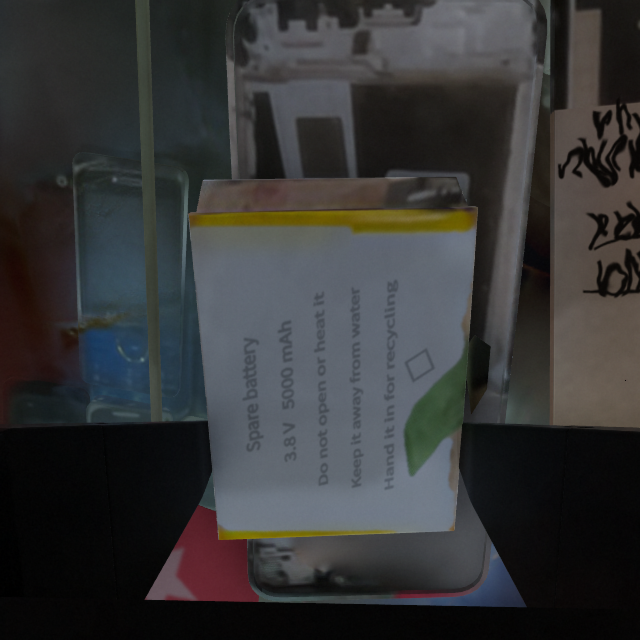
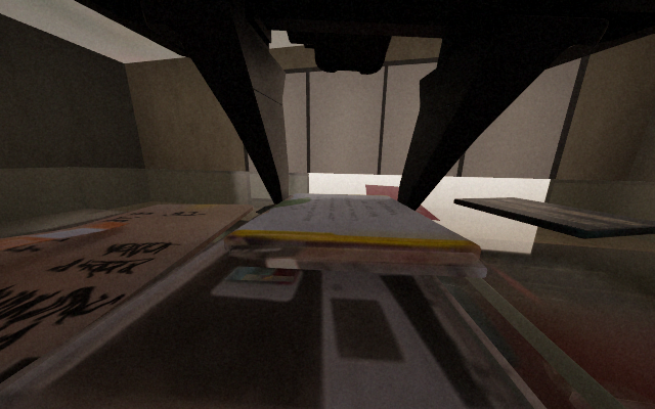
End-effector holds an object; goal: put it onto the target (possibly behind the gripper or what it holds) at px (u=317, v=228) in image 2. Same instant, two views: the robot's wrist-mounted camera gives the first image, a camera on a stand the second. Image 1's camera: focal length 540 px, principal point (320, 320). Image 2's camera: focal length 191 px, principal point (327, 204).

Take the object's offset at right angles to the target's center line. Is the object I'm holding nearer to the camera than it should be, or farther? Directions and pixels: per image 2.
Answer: It's farther than it should be.
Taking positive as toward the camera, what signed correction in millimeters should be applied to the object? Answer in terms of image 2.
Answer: +5 mm
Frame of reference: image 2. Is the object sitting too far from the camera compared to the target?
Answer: Yes
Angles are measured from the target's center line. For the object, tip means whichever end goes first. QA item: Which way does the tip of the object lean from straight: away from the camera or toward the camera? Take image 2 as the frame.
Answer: The tip leans 2° toward the camera.
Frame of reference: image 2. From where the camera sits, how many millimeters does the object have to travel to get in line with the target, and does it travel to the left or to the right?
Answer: 11 mm, to the left
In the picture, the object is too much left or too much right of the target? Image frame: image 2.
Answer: Too much right
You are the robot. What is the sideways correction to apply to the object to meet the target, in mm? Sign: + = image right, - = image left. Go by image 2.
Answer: -11 mm
